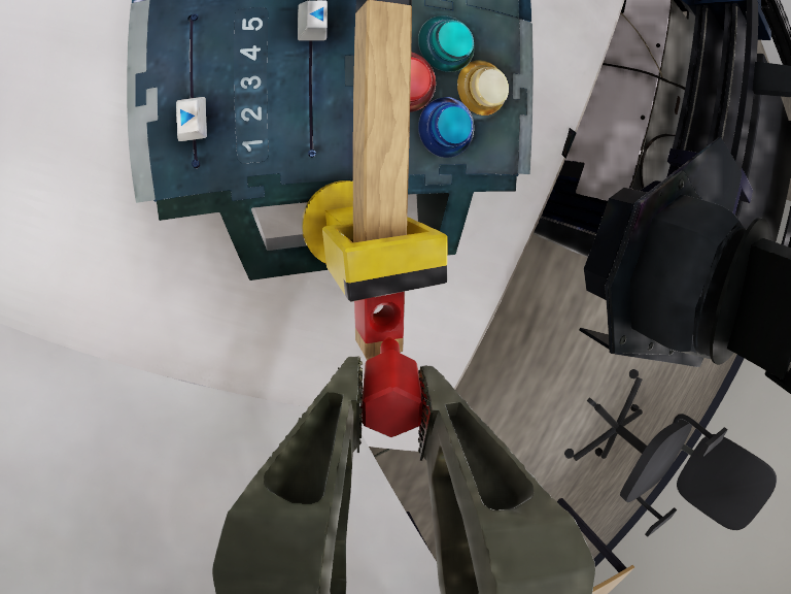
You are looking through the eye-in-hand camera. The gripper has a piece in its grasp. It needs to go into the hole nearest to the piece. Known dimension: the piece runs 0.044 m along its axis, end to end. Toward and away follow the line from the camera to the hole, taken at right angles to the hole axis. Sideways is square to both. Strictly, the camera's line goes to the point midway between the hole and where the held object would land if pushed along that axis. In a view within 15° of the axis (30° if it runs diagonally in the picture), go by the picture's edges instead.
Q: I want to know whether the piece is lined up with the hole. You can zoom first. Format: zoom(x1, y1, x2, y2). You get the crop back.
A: zoom(340, 250, 480, 390)
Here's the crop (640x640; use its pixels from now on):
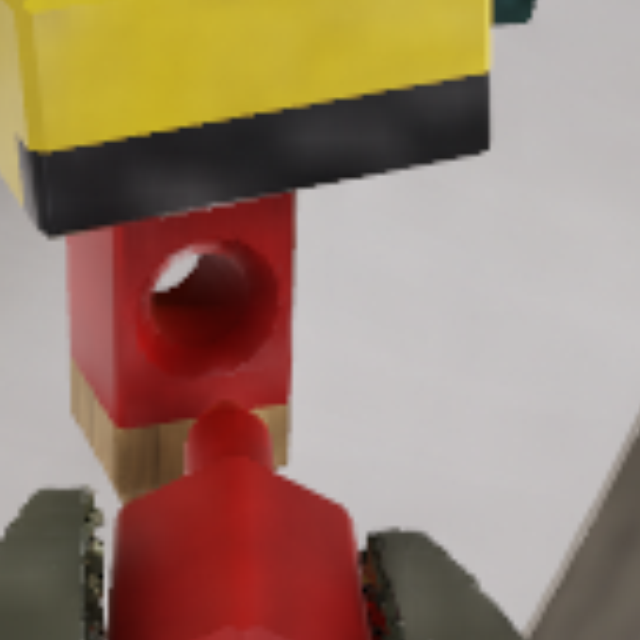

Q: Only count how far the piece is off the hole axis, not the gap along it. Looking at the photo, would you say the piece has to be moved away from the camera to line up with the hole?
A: No

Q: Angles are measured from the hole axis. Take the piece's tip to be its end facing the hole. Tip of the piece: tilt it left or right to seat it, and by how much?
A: Left by 16°

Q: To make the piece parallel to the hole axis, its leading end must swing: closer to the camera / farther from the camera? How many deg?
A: Closer, 11 degrees

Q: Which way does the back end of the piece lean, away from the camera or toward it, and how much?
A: Toward the camera, 11 degrees.
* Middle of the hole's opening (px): [208, 310]
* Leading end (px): [228, 415]
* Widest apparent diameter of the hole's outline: 139 px
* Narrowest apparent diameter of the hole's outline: 118 px
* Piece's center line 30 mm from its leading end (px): [234, 625]
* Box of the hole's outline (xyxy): [142, 245, 272, 373]
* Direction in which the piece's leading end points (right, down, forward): [-0.03, -0.38, 0.92]
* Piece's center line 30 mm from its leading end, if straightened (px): [375, 610]
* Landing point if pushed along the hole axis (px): [214, 396]
